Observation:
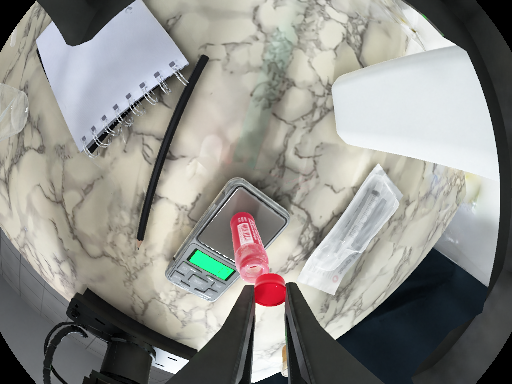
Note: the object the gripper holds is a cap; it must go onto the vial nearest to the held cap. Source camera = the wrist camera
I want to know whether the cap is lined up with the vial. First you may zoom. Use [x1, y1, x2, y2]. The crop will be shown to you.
[210, 240, 310, 340]
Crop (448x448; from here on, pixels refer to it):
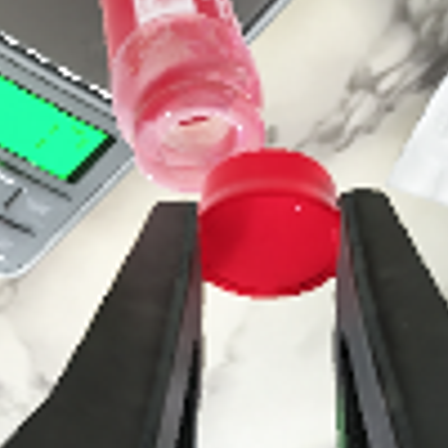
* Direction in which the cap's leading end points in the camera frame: [0.05, -0.31, 0.95]
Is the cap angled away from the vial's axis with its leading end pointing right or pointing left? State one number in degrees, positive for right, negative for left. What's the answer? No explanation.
12
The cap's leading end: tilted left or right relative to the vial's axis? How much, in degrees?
12° right
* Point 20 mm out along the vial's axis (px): (234, 274)
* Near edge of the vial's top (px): (185, 99)
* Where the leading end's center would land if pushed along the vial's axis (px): (261, 176)
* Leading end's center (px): (268, 196)
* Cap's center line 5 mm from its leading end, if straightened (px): (278, 225)
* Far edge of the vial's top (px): (216, 193)
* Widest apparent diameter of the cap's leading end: 137 px
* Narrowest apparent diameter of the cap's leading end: 95 px
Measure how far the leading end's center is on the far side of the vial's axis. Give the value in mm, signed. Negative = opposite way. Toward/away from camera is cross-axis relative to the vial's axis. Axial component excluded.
7.1
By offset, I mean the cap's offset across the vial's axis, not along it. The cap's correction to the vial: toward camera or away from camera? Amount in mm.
Toward camera, 7.1 mm.
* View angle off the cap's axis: 44°
